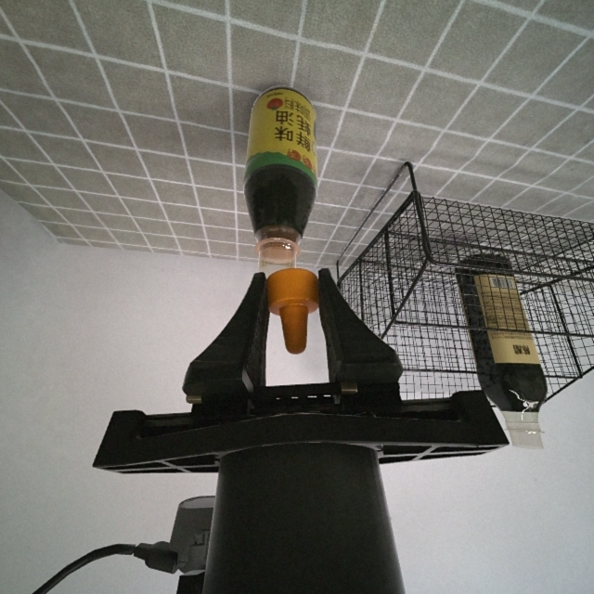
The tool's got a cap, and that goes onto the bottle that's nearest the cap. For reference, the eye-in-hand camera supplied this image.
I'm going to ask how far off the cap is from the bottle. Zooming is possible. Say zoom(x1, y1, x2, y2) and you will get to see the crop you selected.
zoom(150, 170, 380, 400)
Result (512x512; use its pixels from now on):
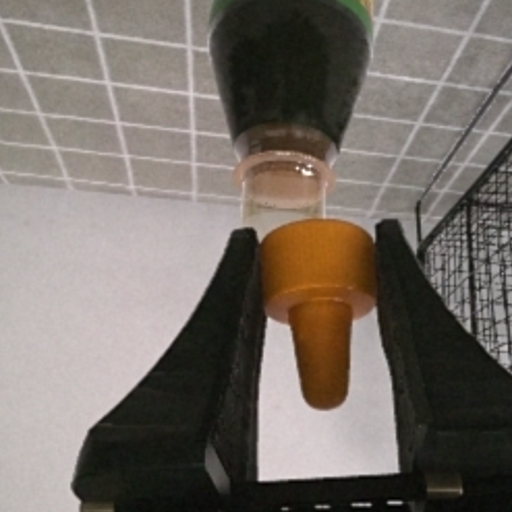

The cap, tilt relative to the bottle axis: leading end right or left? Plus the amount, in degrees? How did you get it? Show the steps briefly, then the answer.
Leading end at [316, 247]
30 mm back along its center line: [322, 352]
If it were straight, that would be at [313, 354]
The difference has a component of 8.6 px right
At about 3.95 px/mm, that's 8.6 / 3.95 = 2.2 mm
Its tail end leans asin(2.2 / 30) = 4° that way, so its leading end points left
So: 4° left

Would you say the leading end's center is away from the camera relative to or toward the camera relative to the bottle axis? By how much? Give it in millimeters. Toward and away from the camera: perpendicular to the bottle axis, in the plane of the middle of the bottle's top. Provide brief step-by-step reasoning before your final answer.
Leading end at [316, 247], bottle at [284, 189]
Gap along the axis ≈ 24.9 mm
Pushed straight on, it lands at [318, 168]
Its miss has a component of 22.6 px toward the camera
Scale that way ≈ 1.73 px/mm
Offset = 22.6 / 1.73 = 13.1 mm
So: 13.1 mm toward
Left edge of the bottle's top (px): [241, 187]
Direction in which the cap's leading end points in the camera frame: [-0.06, -0.91, 0.41]
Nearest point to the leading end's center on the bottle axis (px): [280, 263]
